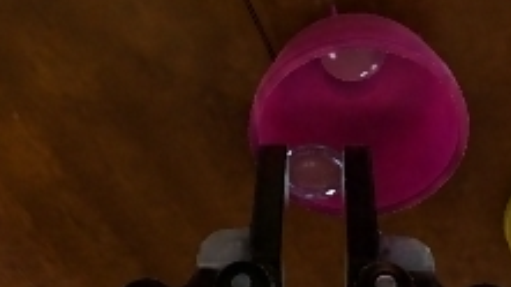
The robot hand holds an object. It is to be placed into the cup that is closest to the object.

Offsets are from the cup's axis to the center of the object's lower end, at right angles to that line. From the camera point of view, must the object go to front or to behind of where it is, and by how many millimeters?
To front, 7 mm
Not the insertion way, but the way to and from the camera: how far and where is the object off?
7 mm too far from the camera
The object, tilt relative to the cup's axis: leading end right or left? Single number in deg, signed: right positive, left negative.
0
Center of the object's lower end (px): (313, 164)
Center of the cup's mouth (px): (357, 138)
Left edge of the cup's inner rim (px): (257, 141)
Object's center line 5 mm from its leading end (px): (313, 177)
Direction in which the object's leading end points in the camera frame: [0.03, -0.62, 0.78]
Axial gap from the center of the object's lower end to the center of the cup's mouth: 2 mm
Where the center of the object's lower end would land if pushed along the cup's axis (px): (313, 159)
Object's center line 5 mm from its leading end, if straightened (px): (313, 176)
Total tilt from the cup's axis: 5°
